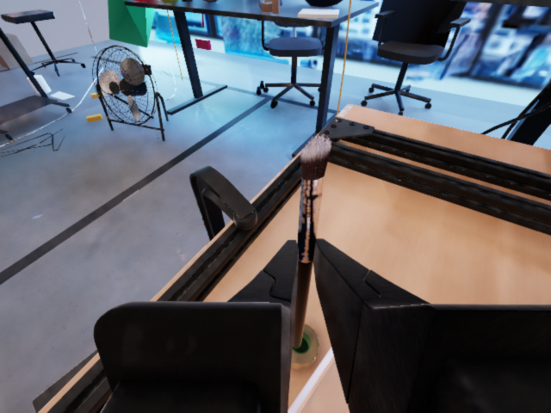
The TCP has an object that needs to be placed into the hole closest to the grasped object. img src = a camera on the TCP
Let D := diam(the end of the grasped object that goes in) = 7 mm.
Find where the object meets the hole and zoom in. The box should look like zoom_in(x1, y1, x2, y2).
zoom_in(240, 290, 340, 390)
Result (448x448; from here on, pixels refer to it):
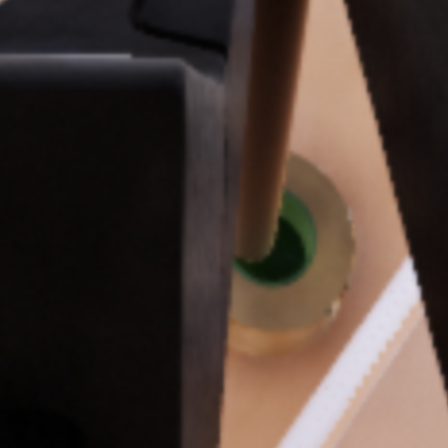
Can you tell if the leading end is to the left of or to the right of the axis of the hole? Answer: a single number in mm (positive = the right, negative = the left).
-2.6
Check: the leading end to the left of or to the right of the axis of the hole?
left
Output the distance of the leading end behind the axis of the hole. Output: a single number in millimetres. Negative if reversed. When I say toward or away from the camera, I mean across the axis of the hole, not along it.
-2.0
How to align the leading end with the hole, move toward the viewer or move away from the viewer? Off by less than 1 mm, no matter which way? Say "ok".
away
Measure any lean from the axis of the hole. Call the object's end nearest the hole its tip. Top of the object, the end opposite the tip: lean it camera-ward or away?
Camera-ward
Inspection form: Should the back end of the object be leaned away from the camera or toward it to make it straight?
The back end should be leaned 8° toward the camera.
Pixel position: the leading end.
x=250, y=241
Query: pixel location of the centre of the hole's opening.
x=269, y=234
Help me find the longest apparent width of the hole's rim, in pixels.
93 px
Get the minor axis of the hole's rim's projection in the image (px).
83 px
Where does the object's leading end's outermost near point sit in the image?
x=246, y=265
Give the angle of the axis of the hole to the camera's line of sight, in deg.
16°
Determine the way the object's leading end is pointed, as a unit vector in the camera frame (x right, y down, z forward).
[0.00, 0.80, 0.61]
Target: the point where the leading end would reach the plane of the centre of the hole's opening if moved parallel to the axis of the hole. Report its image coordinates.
x=250, y=245
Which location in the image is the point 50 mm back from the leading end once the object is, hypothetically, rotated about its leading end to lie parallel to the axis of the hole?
x=270, y=106
